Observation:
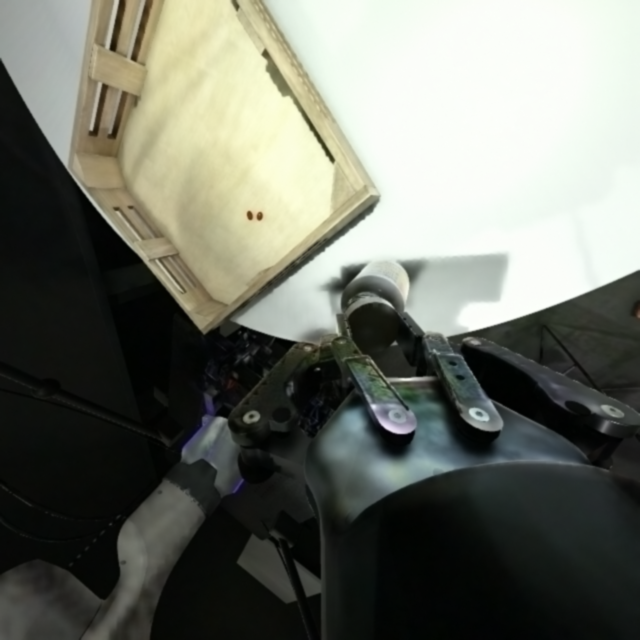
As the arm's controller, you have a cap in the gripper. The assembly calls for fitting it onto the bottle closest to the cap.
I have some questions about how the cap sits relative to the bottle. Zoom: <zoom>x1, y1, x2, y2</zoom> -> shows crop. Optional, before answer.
<zoom>320, 280, 420, 380</zoom>
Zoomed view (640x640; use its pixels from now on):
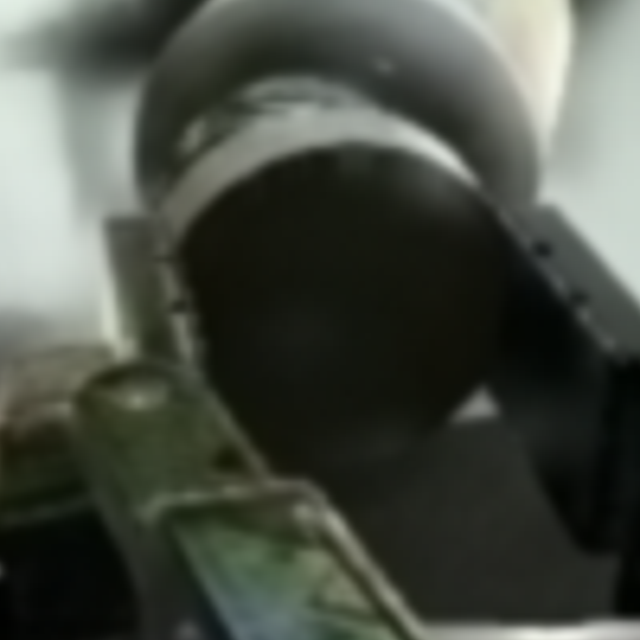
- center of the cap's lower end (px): x=317, y=271
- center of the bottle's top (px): x=281, y=252
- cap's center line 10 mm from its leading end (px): x=335, y=309
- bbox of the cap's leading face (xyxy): [144, 106, 491, 421]
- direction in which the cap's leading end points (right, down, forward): [-0.01, -0.41, 0.91]
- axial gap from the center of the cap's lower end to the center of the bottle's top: 1.05 cm
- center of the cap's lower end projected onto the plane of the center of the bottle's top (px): x=335, y=233
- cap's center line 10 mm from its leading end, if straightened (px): x=297, y=311

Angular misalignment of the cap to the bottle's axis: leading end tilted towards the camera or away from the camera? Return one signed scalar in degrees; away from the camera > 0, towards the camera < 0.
11

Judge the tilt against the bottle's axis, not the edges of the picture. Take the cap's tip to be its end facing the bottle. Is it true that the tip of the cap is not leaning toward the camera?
Yes

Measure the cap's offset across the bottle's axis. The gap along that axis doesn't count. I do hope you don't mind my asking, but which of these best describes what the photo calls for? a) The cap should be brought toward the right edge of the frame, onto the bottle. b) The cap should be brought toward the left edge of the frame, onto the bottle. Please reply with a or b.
b

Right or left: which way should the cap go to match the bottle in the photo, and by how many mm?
Left, 4.7 mm

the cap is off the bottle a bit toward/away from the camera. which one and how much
toward, 5.7 mm

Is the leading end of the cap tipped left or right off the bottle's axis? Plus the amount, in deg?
21° left
